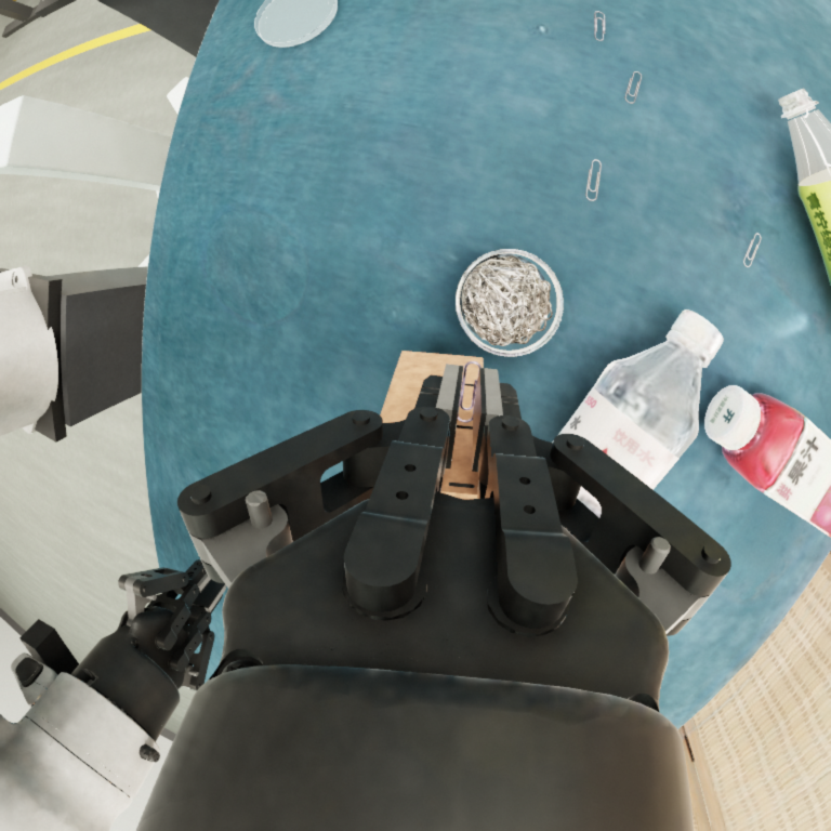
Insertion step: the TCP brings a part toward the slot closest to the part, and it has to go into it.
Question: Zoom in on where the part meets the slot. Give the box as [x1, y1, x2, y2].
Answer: [400, 340, 510, 450]
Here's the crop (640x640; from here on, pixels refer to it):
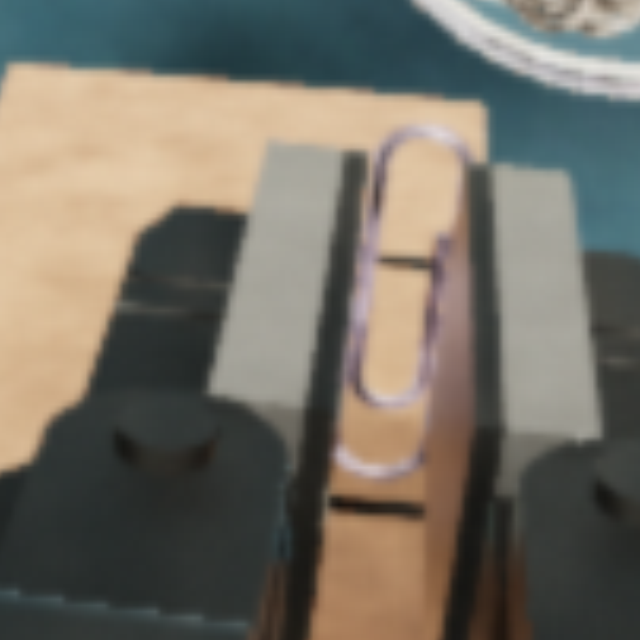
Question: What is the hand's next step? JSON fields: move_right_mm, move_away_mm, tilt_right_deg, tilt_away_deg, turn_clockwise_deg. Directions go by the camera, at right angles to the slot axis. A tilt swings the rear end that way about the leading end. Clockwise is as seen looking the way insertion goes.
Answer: {"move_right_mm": 0.5, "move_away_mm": 0.0, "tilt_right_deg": -1, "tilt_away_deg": 1, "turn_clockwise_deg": 0}
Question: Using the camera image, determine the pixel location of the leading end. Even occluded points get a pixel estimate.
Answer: [375, 479]
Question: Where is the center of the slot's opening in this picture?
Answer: [378, 507]
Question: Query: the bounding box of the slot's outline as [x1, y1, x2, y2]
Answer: [320, 495, 436, 519]
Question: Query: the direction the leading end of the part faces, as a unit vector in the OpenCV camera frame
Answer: [-0.04, 0.80, 0.60]
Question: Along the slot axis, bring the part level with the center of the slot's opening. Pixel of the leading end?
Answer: [371, 506]
